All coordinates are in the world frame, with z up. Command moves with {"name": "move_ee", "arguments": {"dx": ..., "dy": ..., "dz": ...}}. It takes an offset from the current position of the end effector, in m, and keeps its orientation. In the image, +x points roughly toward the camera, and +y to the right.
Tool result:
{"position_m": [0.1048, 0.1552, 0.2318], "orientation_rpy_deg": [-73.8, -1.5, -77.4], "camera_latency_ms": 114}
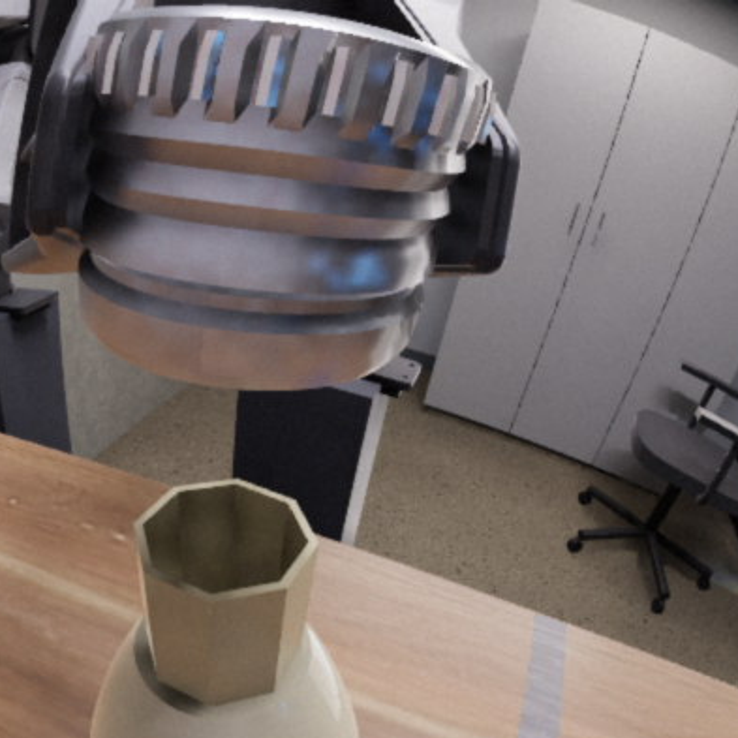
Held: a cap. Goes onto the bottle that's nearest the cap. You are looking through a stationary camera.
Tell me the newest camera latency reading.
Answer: 114 ms
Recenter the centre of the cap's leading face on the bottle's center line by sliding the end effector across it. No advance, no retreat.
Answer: {"name": "move_ee", "arguments": {"dx": -0.0071, "dy": -0.0014, "dz": 0.0000}}
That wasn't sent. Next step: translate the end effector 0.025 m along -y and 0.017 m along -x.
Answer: {"name": "move_ee", "arguments": {"dx": -0.0170, "dy": -0.0250, "dz": 0.0000}}
